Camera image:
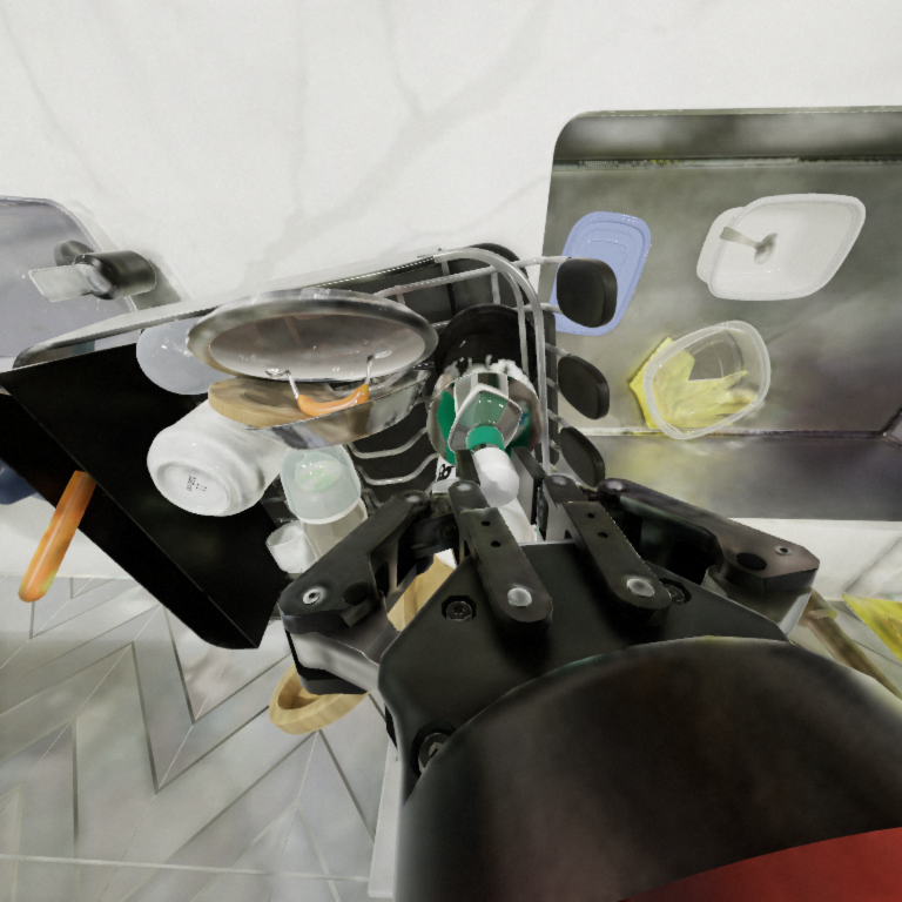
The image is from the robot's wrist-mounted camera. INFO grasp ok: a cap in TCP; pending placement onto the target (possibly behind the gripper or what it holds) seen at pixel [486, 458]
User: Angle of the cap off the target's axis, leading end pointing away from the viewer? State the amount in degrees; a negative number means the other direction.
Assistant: 5.1
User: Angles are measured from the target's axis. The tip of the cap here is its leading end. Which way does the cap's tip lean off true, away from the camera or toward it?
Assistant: Away
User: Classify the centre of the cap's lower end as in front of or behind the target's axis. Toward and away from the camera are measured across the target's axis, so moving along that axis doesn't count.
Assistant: Behind
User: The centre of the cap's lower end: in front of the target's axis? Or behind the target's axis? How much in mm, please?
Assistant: 1.4 mm behind
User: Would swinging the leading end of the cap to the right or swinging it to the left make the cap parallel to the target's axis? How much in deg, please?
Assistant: 9.0° right
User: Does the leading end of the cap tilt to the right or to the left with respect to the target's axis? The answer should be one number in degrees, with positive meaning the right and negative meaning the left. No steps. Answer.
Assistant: -9.0
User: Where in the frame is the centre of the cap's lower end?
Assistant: (488, 468)
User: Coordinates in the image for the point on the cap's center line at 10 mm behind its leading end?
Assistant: (492, 478)
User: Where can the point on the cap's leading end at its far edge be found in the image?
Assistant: (490, 487)
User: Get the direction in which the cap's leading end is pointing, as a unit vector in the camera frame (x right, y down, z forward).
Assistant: [-0.10, -0.47, 0.88]
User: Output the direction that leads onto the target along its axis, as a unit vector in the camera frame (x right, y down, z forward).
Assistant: [0.04, -0.56, 0.82]
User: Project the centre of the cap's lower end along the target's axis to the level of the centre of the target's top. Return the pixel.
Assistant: (487, 460)
